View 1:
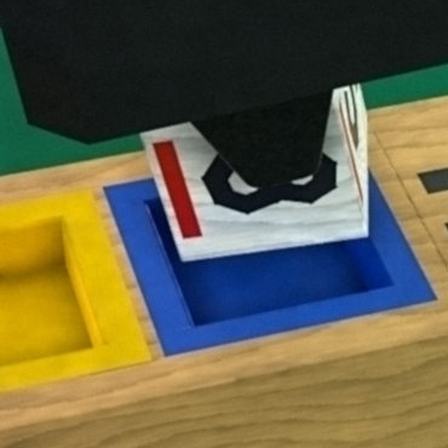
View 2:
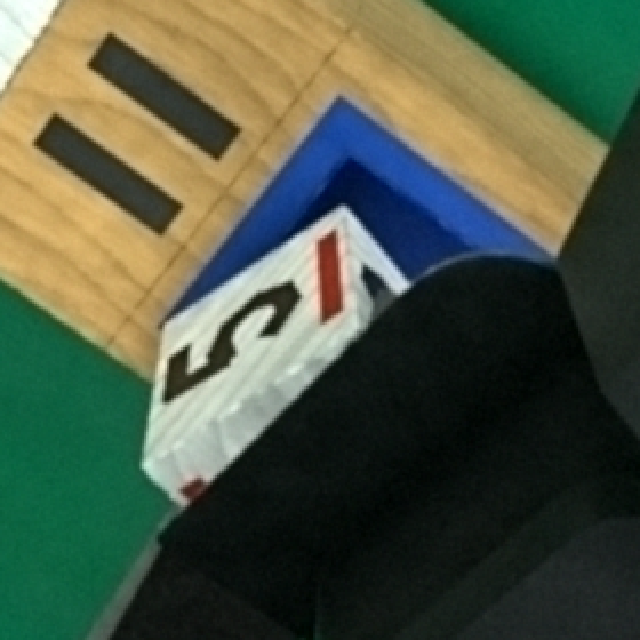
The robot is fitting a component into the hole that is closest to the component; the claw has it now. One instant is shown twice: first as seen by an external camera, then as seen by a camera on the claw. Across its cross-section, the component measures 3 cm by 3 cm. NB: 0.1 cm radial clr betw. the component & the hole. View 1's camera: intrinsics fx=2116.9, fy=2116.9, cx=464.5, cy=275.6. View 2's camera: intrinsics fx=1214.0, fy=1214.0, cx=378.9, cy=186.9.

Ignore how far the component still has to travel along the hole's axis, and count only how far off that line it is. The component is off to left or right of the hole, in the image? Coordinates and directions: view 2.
Left
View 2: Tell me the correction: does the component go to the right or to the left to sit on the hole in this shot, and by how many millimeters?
To the right, 5.9 millimeters
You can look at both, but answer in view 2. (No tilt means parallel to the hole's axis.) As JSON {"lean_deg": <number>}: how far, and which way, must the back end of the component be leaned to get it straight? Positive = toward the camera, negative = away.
{"lean_deg": 4}
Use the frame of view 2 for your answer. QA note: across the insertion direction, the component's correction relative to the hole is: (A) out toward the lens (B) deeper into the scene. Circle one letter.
A
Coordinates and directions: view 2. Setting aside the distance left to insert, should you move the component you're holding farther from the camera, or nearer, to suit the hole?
Nearer
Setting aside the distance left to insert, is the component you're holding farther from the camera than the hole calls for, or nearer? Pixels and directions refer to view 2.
Farther
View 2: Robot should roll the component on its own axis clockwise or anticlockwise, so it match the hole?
anticlockwise
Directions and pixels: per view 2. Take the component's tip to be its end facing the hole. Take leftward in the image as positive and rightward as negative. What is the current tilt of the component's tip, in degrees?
10°
